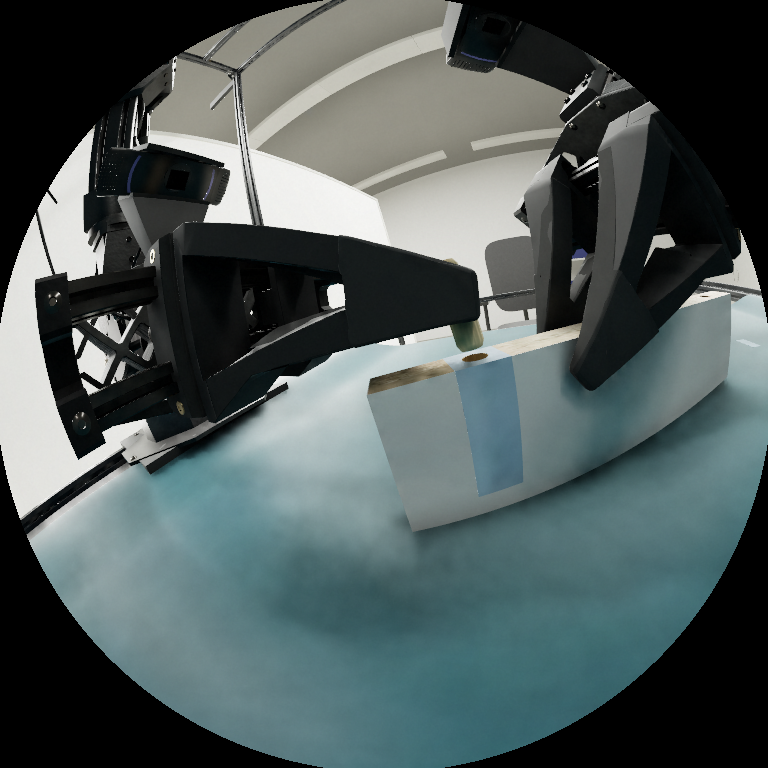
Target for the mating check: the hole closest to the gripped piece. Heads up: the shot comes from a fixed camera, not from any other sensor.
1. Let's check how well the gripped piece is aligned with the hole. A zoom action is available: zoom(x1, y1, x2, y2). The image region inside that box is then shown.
zoom(420, 310, 520, 410)
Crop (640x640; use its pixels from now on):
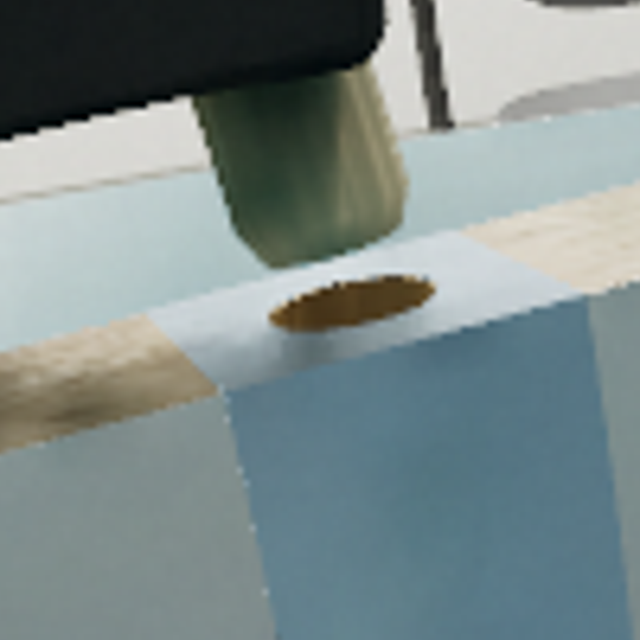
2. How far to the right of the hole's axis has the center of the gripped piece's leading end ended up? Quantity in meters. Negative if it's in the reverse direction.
-0.0004
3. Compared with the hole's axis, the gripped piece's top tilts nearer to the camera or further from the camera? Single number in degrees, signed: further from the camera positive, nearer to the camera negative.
1
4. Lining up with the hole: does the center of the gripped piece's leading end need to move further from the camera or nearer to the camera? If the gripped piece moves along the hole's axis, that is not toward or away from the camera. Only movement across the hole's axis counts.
Further
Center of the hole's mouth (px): [352, 303]
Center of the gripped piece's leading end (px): [332, 242]
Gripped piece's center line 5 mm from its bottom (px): [297, 132]
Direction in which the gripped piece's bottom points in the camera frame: [0.36, 0.91, 0.22]
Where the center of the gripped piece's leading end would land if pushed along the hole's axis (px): [347, 326]
